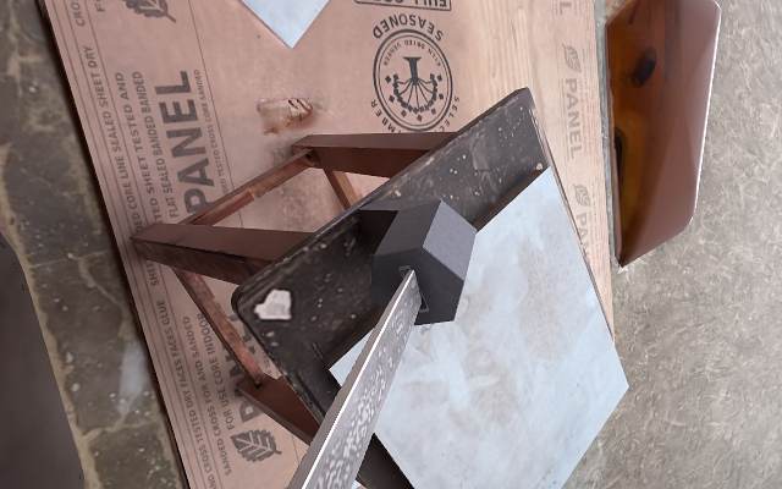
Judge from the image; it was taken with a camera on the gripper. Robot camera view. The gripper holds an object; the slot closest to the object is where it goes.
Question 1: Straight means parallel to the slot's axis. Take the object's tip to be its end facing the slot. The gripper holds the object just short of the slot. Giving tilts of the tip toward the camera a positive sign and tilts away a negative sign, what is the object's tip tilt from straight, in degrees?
+4°
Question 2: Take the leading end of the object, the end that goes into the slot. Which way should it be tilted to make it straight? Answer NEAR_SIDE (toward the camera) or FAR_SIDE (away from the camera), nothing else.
FAR_SIDE
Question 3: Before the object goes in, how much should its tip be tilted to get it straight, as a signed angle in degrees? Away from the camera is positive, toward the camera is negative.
+4°
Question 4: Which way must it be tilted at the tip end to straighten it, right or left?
left
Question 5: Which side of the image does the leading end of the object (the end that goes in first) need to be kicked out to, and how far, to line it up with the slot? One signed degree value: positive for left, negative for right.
3°
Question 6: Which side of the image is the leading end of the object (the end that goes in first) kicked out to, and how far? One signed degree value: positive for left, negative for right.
-3°
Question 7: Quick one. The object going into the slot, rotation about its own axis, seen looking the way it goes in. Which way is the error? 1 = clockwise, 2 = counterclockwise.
1
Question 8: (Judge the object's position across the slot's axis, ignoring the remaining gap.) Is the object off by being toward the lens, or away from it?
Toward the lens, 6.4 mm.
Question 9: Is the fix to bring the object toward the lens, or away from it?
Away from the lens, 6.4 mm.
